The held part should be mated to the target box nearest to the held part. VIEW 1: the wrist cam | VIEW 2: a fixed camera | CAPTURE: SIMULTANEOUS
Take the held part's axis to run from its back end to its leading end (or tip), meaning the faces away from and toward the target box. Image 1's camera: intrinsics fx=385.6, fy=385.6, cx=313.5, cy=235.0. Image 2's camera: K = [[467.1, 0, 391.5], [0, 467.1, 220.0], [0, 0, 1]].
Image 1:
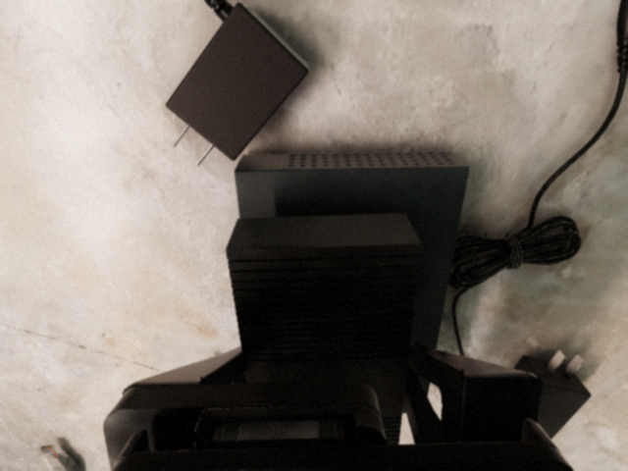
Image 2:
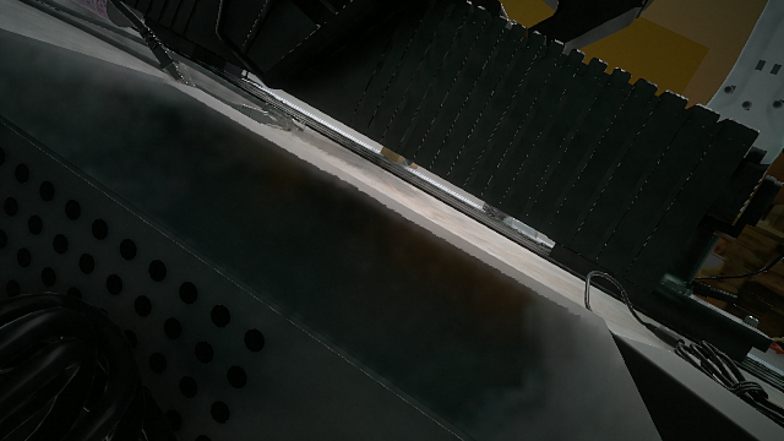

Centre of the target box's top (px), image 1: (346, 315)
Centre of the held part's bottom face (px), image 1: (324, 346)
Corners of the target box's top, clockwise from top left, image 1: (233, 170), (471, 167), (425, 414), (261, 416)
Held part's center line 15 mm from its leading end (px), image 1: (325, 370)
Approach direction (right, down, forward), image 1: [-0.01, -0.47, 0.88]
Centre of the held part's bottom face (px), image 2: (338, 113)
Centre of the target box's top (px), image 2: (298, 185)
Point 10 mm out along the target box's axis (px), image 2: (317, 144)
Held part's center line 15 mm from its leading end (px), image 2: (366, 55)
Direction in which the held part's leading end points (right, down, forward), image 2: [-0.46, 0.87, 0.20]
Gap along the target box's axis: 17.7 mm
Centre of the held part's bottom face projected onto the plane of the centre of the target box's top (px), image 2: (308, 178)
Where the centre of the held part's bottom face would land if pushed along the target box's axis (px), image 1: (323, 322)
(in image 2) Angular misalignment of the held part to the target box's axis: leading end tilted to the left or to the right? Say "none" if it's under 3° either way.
none
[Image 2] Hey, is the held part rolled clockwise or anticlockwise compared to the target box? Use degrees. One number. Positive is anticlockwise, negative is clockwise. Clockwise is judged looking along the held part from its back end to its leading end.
1
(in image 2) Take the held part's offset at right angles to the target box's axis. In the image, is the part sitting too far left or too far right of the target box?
Right
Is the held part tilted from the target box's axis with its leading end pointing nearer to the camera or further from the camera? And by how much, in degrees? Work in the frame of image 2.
1° further
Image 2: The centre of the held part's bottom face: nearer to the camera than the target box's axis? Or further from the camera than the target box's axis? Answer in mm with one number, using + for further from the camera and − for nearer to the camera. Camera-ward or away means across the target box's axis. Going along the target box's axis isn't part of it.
12.9
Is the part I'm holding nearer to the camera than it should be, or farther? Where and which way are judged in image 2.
It's farther than it should be.
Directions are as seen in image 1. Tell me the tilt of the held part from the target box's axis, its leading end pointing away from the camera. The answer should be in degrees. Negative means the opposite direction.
1
